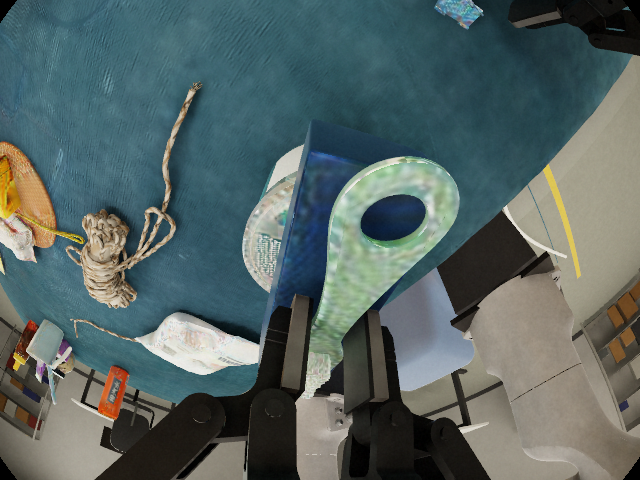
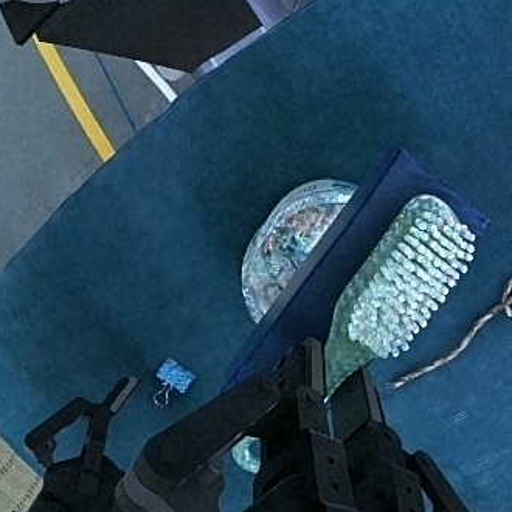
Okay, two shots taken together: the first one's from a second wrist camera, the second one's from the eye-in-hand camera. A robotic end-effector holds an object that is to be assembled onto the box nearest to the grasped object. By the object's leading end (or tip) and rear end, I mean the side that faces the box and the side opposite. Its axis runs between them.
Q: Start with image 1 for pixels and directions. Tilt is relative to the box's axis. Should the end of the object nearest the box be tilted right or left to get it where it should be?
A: left
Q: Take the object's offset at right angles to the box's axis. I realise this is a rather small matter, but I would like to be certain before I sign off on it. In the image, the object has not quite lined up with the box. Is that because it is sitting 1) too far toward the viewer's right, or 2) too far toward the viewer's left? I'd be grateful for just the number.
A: 2
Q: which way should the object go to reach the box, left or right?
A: right
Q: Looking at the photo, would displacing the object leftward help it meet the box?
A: No
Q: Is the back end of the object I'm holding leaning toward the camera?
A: No.
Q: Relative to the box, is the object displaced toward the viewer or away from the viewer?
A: Toward the viewer
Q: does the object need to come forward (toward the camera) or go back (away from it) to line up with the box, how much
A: back, 10.8 mm
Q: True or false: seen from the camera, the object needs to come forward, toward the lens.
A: False
